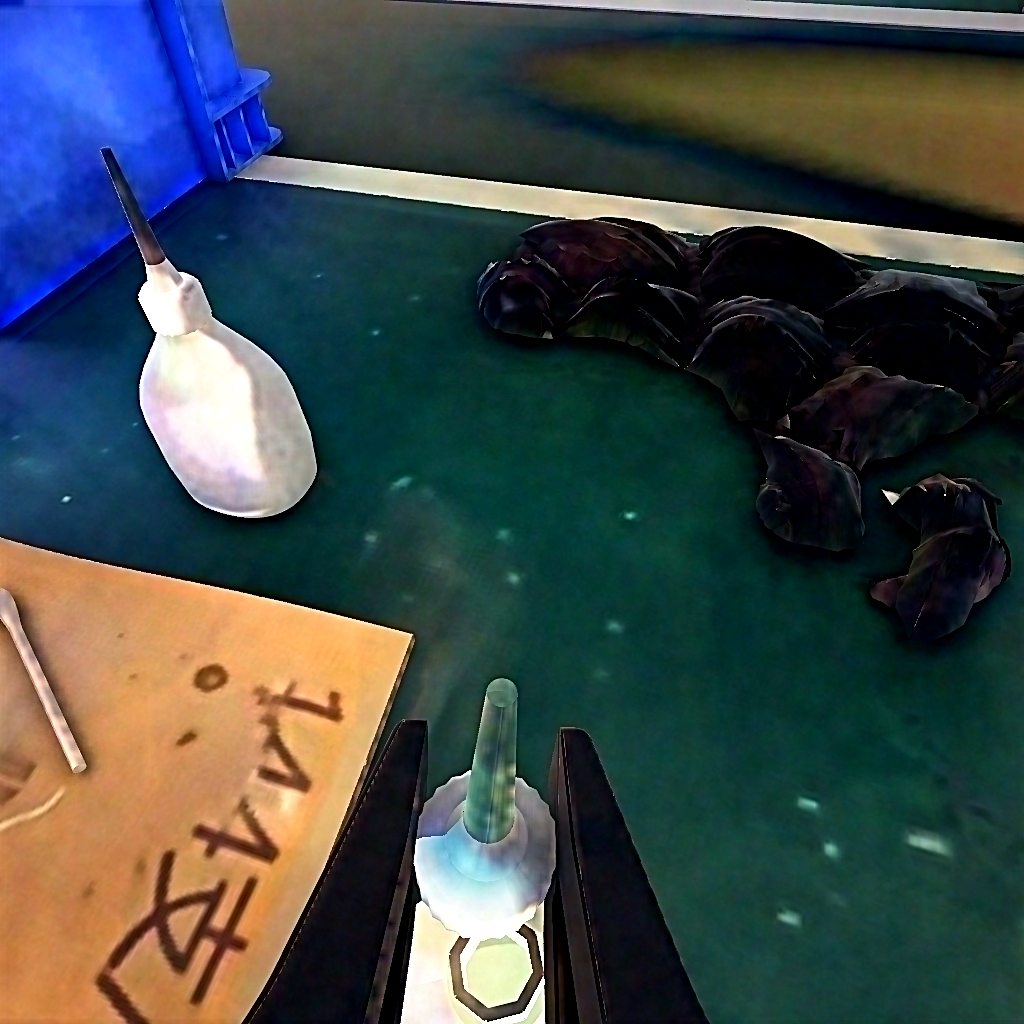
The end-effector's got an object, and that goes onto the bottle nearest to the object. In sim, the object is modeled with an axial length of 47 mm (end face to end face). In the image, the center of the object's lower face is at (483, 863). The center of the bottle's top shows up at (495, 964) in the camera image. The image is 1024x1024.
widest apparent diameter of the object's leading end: 147 px
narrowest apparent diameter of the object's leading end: 136 px
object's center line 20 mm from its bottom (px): (488, 811)
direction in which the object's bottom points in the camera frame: [-0.06, 0.63, 0.77]
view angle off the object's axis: 13.7 degrees
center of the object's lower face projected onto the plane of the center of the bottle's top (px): (490, 893)
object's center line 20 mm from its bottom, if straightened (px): (469, 808)
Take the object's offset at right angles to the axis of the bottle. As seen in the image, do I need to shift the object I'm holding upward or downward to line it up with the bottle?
downward
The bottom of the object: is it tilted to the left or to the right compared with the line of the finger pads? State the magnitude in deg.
0.7 degrees right
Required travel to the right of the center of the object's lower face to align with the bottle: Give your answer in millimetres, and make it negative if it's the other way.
0.8
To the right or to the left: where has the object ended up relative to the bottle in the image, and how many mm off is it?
To the left, 0.8 mm
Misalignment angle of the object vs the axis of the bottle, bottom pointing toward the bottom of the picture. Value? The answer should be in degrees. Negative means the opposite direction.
-0.8
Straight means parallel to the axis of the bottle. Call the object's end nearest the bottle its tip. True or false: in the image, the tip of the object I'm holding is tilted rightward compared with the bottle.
False
